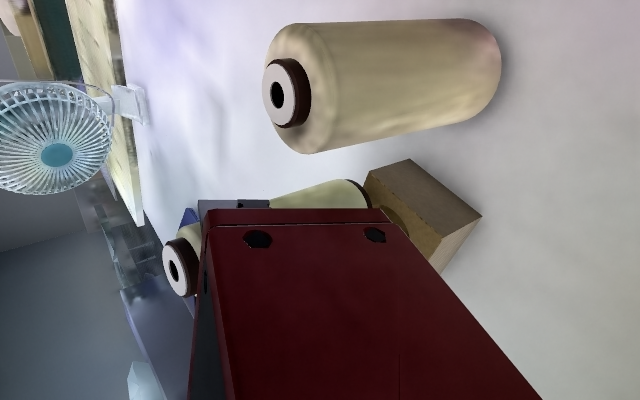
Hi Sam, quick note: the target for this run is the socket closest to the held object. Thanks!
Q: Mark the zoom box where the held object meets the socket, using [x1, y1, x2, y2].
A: [80, 40, 430, 390]
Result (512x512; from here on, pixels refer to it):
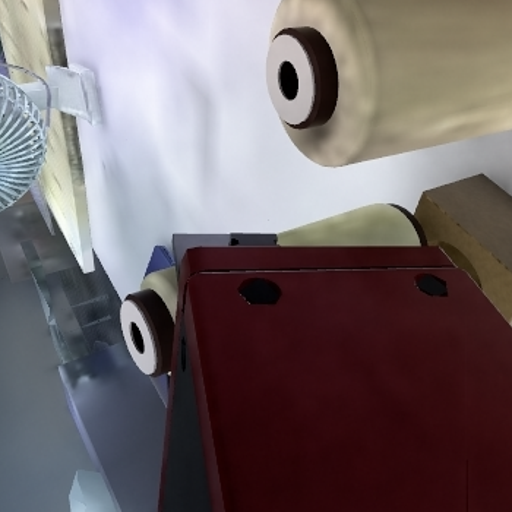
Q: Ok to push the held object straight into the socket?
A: No. Tilt the held object's rear end 7° away from the viewer, pivoting on its leading end. Shift the held object 26 mm toward the bottom of the picture and 3 mm toward the viewer. Then slide it straight in.
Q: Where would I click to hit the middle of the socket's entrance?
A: (444, 286)
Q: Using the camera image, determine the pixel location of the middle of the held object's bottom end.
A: (394, 245)
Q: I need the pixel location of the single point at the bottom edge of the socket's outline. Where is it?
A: (464, 331)
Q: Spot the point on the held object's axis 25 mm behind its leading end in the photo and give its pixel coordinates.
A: (356, 259)
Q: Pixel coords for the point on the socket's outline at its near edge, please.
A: (477, 275)
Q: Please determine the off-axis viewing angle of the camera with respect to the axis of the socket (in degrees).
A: 48
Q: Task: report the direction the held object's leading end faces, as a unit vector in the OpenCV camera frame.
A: [0.72, -0.22, 0.66]
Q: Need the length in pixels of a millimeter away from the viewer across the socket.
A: 1.5
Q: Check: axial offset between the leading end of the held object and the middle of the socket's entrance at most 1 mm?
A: No
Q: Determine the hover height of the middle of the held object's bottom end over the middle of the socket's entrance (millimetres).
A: 15
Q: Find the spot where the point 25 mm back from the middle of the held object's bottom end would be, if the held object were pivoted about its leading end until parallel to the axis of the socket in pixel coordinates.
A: (352, 261)
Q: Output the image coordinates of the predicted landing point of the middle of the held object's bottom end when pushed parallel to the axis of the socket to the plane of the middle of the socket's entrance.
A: (417, 236)
